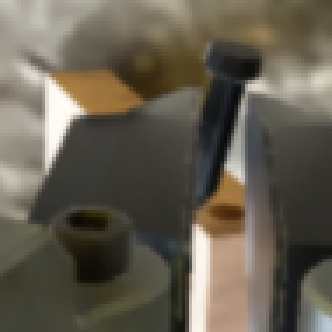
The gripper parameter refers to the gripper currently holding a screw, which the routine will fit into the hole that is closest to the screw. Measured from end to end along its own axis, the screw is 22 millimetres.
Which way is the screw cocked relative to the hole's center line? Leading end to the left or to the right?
left

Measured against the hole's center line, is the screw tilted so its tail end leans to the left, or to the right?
right

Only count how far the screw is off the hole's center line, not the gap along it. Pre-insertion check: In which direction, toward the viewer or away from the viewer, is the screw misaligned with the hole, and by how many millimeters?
Toward the viewer, 9.7 mm

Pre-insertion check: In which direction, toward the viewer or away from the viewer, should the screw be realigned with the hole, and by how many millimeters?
Away from the viewer, 9.7 mm

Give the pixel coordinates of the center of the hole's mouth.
x=226, y=212

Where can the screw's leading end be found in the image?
x=195, y=208

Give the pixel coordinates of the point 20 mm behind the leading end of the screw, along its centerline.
x=232, y=64

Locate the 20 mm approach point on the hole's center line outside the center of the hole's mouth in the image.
x=233, y=75

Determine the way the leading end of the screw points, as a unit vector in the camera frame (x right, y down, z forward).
[-0.21, 0.93, 0.30]

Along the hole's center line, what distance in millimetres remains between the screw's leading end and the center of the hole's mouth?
4.9 mm

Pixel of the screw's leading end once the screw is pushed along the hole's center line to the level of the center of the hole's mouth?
x=193, y=242

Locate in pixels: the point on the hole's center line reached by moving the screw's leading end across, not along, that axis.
x=228, y=179

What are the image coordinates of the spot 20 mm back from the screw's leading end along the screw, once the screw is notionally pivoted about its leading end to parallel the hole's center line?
x=201, y=60
